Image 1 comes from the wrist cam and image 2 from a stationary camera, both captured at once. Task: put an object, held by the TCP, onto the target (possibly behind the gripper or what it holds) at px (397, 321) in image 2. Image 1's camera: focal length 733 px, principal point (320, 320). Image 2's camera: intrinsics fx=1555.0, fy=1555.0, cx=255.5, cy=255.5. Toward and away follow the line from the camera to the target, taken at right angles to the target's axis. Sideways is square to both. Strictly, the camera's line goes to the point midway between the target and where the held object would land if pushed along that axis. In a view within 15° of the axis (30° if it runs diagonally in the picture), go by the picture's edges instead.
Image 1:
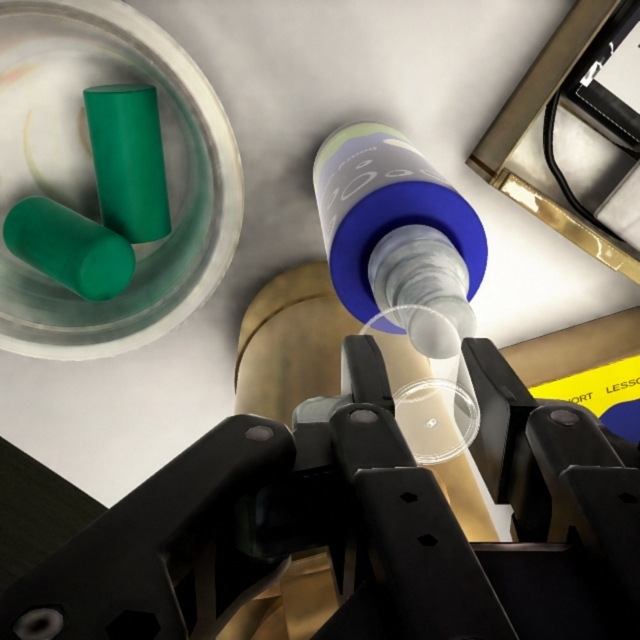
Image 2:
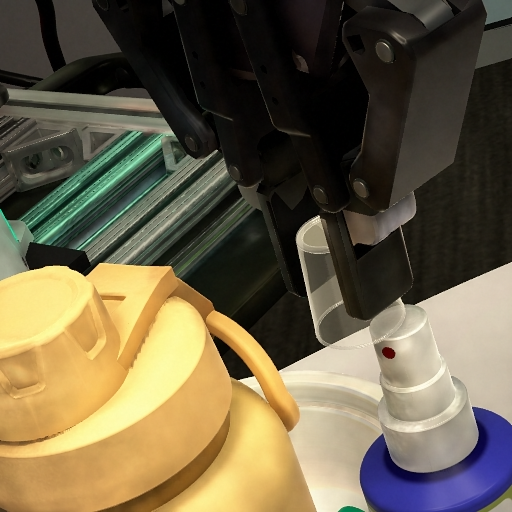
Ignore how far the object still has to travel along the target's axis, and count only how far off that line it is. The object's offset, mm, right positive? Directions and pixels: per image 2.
-10 mm
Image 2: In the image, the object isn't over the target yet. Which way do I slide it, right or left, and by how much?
Right, 10 mm
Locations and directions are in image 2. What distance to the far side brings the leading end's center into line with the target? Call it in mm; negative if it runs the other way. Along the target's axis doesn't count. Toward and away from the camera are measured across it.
-3
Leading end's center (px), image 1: (406, 354)
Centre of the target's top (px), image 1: (443, 328)
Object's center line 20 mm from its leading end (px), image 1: (420, 393)
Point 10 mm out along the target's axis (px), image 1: (451, 345)
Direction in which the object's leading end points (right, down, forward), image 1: [-0.05, -0.40, 0.92]
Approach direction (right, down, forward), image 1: [-0.05, -0.40, 0.92]
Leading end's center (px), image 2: (360, 321)
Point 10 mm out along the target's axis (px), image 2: (389, 293)
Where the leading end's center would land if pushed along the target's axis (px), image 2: (361, 325)
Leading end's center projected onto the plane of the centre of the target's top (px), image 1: (406, 351)
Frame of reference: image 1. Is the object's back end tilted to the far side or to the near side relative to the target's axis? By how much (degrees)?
0°
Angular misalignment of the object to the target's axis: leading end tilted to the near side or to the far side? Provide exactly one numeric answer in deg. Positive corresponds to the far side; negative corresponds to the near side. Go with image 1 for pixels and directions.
0
